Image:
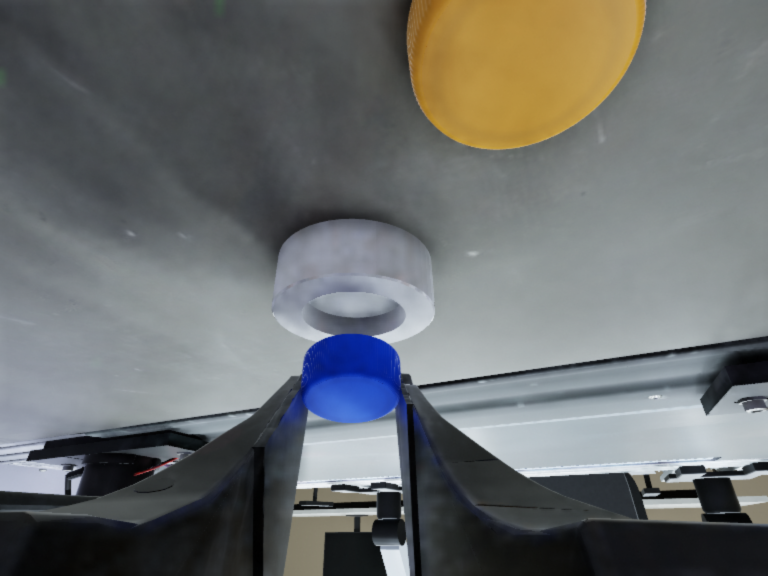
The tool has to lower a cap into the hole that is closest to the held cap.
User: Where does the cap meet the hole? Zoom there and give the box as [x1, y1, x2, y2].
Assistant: [230, 290, 410, 470]
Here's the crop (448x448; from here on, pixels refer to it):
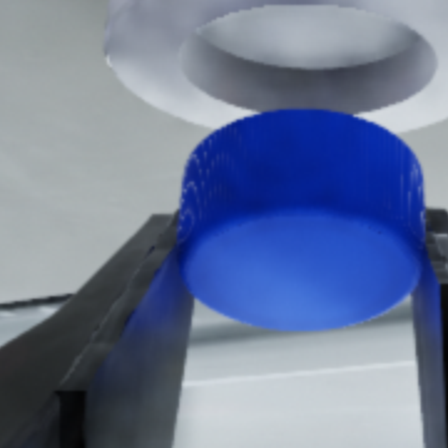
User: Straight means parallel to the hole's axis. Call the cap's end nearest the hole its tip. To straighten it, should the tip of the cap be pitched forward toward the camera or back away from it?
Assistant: The tip should be pitched forward toward the camera.
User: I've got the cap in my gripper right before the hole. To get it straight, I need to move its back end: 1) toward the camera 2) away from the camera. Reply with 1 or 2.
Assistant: 2
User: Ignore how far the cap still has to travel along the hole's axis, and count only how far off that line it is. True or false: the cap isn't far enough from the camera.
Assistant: False
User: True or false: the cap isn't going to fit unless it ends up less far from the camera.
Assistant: True
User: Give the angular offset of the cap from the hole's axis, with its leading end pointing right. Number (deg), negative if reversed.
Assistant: 0
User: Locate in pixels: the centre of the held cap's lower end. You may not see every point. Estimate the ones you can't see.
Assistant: (304, 184)
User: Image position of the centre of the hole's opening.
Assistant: (308, 66)
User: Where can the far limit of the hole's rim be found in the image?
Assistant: (307, 117)
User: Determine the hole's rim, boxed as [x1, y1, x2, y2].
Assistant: [178, 3, 437, 117]
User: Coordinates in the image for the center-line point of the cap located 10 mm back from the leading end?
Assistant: (302, 251)
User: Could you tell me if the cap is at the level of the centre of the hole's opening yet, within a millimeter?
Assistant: No
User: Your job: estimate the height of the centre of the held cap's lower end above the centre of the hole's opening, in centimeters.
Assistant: 1.6 cm
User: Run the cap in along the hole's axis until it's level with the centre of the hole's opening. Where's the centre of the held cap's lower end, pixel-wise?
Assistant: (307, 74)
